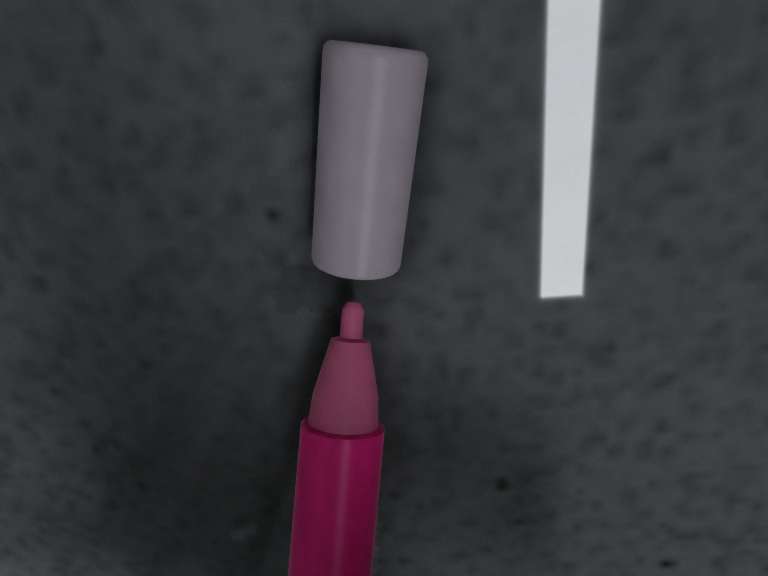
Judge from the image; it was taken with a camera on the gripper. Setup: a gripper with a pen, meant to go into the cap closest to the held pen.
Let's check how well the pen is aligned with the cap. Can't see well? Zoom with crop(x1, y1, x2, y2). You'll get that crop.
crop(220, 180, 500, 460)
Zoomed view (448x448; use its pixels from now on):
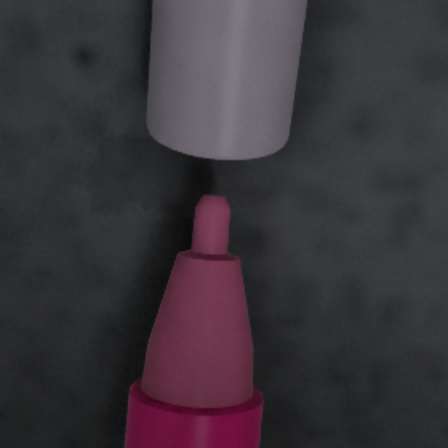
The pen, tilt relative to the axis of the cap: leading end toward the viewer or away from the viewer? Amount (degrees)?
Away, 23 deg
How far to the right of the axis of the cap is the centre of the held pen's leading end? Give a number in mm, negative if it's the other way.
0
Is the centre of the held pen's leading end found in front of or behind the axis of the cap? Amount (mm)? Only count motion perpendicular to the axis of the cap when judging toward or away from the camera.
In front, 2 mm
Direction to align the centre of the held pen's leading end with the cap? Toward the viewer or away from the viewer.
Away
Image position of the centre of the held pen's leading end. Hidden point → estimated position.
(214, 195)
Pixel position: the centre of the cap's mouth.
(217, 130)
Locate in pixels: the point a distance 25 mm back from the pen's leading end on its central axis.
(195, 409)
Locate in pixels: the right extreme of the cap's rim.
(280, 136)
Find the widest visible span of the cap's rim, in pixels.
126 px
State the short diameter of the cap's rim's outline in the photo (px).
48 px
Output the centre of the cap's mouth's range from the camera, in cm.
9.1 cm
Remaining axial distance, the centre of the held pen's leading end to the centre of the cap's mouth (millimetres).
7 mm
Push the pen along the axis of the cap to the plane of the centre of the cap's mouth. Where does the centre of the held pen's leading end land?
(219, 138)
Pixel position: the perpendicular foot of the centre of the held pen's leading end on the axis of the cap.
(212, 187)
